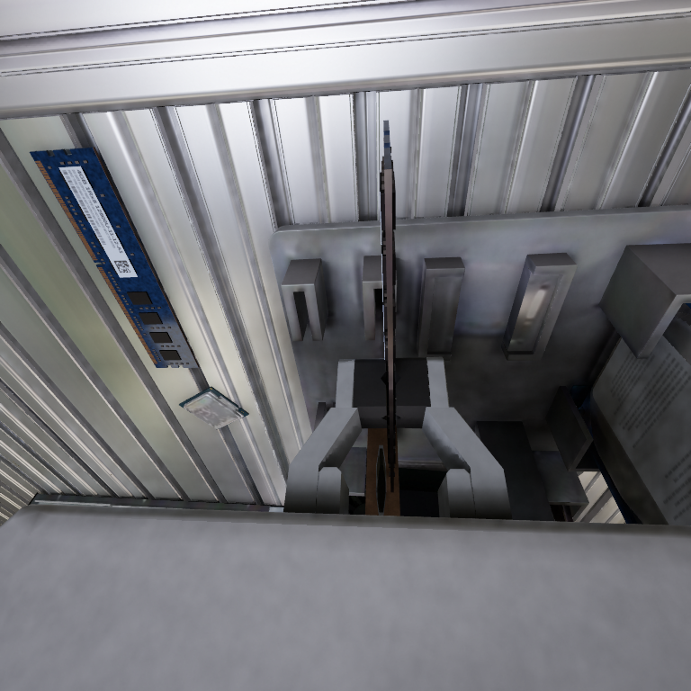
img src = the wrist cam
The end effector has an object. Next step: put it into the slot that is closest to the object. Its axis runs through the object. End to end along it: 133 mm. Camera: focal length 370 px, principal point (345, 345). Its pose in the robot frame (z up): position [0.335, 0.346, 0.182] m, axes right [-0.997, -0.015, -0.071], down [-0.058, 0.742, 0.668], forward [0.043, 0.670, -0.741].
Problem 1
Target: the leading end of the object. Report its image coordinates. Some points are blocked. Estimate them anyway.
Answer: (391, 459)
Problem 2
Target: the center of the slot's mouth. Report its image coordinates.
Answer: (381, 478)
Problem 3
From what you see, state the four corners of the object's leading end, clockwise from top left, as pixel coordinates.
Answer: (389, 431), (392, 431), (393, 492), (390, 492)
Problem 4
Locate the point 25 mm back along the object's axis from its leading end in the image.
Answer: (391, 430)
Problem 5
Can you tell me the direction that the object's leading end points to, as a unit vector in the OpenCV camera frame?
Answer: [0.09, 0.70, 0.71]
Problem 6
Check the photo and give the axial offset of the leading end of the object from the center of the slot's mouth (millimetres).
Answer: 4.7
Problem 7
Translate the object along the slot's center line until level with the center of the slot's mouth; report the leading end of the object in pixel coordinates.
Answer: (391, 465)
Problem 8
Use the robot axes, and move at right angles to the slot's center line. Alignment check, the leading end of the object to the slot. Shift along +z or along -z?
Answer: +z
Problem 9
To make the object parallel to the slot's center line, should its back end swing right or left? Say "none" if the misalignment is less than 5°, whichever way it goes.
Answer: none
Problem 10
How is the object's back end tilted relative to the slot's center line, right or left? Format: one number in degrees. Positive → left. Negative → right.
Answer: 1
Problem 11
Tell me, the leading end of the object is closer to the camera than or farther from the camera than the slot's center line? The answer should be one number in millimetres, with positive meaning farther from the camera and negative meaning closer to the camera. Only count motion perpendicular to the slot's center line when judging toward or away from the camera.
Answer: 6.5
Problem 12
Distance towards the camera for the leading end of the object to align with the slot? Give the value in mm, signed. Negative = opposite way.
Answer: 6.5
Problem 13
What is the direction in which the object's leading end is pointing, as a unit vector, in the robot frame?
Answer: [-0.11, 0.99, -0.06]
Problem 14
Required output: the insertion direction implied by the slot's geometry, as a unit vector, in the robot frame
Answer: [-0.09, 1.00, 0.00]
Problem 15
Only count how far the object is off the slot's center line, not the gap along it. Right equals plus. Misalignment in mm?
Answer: 4.8 mm
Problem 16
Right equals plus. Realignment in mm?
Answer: -4.8 mm
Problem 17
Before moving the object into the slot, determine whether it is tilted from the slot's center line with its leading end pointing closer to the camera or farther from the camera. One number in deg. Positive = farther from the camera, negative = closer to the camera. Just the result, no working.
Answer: 3
